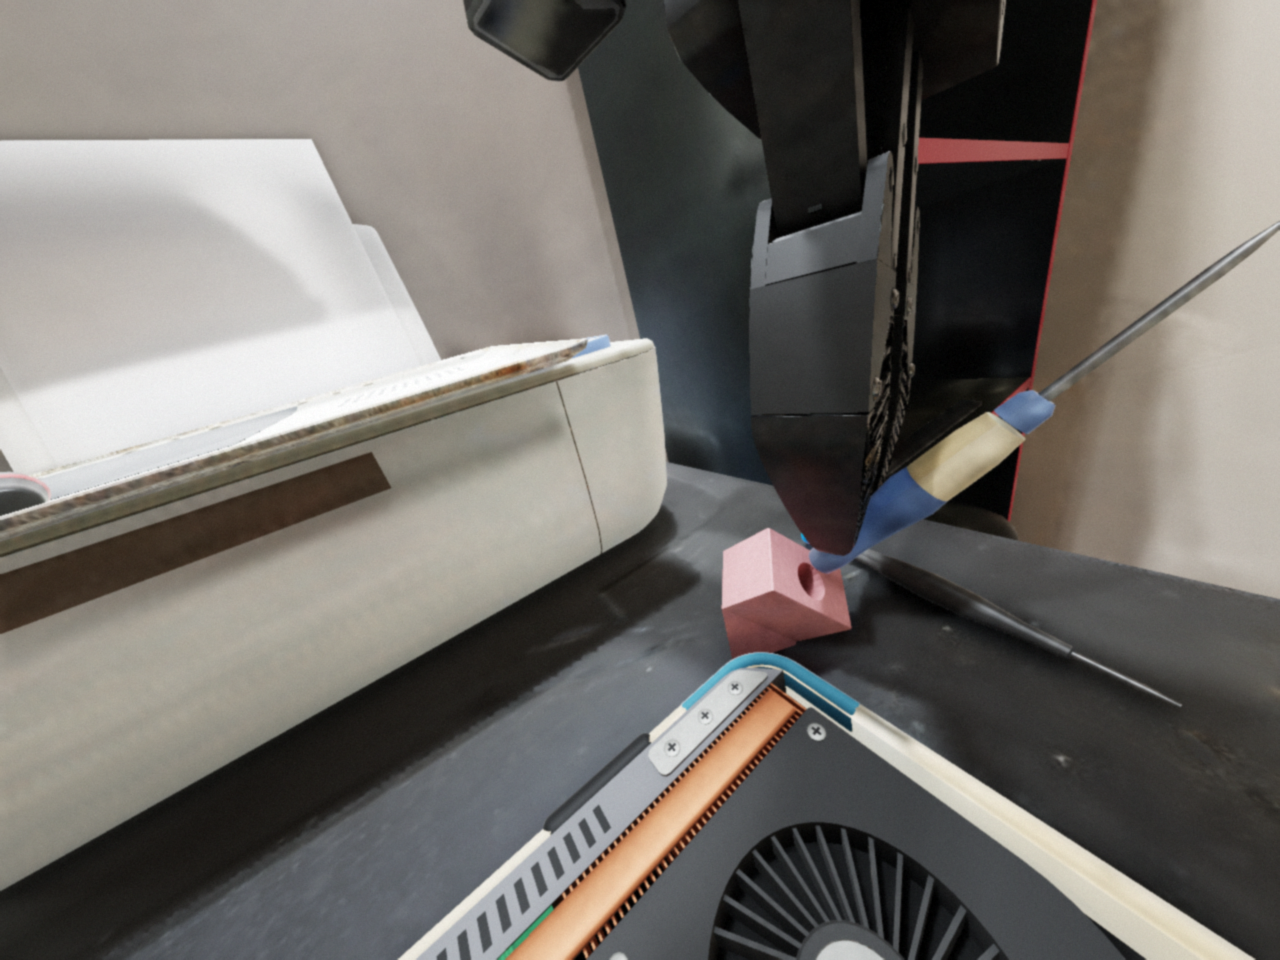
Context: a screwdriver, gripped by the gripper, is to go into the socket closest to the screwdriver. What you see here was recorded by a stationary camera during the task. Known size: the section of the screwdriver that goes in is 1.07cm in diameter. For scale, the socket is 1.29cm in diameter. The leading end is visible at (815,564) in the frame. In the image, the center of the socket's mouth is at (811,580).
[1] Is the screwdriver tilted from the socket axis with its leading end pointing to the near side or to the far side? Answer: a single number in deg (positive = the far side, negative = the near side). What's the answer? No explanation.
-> 3
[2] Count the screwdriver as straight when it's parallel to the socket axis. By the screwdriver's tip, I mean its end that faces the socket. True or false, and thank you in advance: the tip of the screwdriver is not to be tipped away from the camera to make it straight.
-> True
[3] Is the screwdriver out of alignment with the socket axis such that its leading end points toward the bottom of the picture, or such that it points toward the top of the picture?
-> down
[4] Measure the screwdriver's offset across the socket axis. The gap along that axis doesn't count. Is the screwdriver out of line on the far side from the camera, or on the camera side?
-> On the far side from the camera, 5 mm.
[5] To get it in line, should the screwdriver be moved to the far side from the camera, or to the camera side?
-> To the camera side, 5 mm.
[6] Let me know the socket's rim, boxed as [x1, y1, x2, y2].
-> [797, 562, 824, 600]
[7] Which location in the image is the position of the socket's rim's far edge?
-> (820,577)
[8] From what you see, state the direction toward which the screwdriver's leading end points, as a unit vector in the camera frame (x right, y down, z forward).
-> [-0.40, 0.65, 0.64]
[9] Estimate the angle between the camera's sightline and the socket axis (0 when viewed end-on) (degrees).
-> 58
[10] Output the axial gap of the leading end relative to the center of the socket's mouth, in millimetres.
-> 2
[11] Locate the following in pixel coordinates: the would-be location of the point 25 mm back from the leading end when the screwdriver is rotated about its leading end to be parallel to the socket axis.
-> (885,537)
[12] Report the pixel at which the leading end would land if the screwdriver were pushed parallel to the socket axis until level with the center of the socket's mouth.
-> (812,566)
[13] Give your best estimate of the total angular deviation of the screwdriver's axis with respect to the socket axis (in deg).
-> 12
